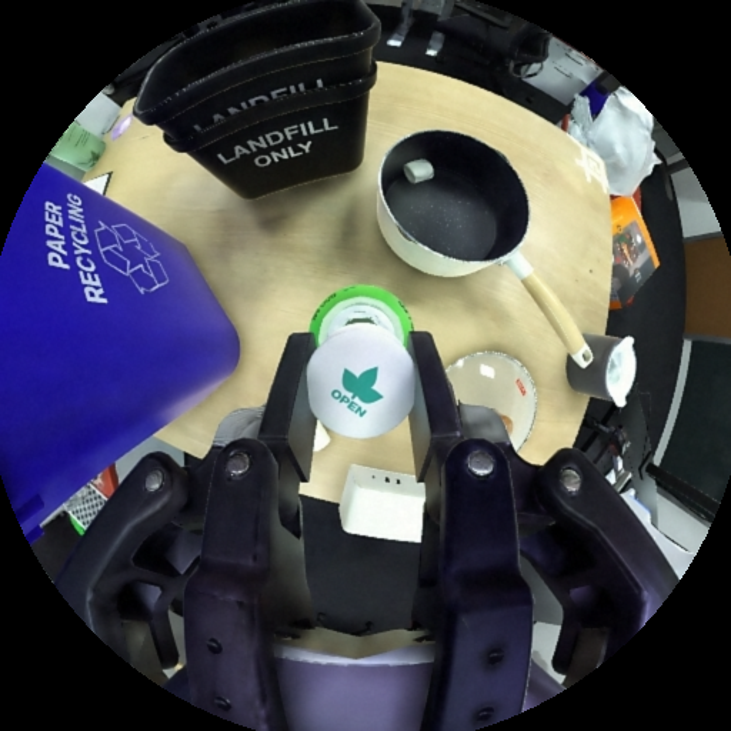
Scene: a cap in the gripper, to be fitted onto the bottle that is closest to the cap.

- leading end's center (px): [362, 368]
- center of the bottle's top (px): [360, 342]
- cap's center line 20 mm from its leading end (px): [360, 386]
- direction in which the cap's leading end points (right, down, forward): [0.01, -0.21, 0.98]
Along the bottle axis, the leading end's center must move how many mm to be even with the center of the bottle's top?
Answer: Hard to tell when looking along the axis: about 12 to 23 mm. A look from the side would settle it.
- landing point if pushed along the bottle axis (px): [362, 361]
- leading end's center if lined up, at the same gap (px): [359, 345]
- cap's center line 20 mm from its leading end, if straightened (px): [361, 380]
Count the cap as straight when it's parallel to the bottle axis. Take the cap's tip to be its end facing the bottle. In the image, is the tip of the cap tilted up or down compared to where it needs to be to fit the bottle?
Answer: up
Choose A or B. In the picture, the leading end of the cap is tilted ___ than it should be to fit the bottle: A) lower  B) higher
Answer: B
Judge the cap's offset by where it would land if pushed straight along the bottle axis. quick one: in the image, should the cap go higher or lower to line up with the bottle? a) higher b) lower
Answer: a
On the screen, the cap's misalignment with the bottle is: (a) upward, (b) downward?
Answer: (b) downward
